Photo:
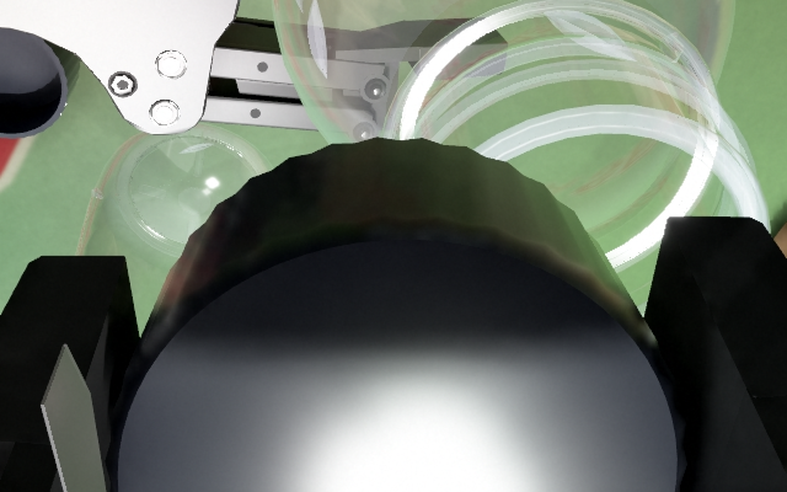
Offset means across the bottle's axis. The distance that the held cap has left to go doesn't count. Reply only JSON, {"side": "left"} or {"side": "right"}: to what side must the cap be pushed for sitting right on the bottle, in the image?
{"side": "right"}

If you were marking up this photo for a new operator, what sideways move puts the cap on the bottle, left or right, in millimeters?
Right, 18.4 mm

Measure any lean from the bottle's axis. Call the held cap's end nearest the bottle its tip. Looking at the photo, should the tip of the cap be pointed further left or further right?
It should be pointed further right.

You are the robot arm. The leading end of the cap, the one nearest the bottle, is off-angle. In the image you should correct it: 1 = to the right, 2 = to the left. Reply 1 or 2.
1

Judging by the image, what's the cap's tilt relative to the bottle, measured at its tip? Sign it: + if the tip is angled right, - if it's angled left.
-2°

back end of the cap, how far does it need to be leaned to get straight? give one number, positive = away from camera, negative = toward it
+13°

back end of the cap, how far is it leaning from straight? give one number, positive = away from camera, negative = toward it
-13°

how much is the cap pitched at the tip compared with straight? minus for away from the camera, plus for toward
-13°
